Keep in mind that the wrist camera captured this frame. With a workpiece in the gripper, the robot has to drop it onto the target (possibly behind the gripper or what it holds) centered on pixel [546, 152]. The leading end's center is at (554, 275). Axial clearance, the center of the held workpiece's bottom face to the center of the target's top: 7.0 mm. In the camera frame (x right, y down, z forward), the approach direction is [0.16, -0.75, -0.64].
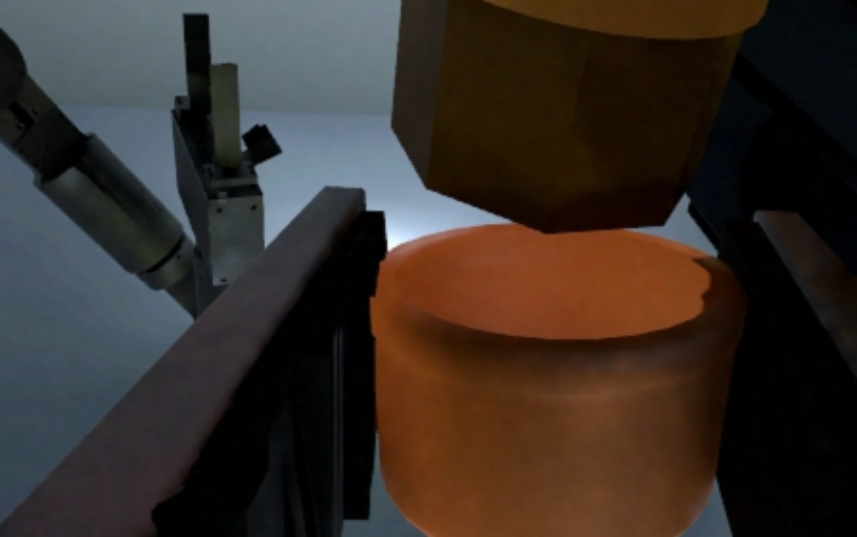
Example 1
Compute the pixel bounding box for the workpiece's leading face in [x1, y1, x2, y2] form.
[364, 222, 745, 353]
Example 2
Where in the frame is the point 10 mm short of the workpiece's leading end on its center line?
(549, 383)
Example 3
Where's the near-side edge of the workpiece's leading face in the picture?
(530, 352)
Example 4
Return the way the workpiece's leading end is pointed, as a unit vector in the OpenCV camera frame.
[0.02, -0.91, -0.42]
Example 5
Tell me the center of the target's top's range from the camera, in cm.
7.6 cm
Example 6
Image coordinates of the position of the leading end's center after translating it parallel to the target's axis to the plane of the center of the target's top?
(572, 201)
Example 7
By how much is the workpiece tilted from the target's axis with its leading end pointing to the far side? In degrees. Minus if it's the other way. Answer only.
14
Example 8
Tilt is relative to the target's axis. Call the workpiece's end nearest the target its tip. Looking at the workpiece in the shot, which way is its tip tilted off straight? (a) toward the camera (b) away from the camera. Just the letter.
b
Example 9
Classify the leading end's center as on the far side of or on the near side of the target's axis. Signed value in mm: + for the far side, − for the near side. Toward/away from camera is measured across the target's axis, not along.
-7
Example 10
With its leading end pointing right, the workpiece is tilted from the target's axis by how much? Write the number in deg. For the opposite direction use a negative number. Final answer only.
-10
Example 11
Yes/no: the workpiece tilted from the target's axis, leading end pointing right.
no
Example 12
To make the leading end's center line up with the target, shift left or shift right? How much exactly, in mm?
3 mm left
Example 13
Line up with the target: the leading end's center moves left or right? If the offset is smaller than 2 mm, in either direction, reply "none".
left
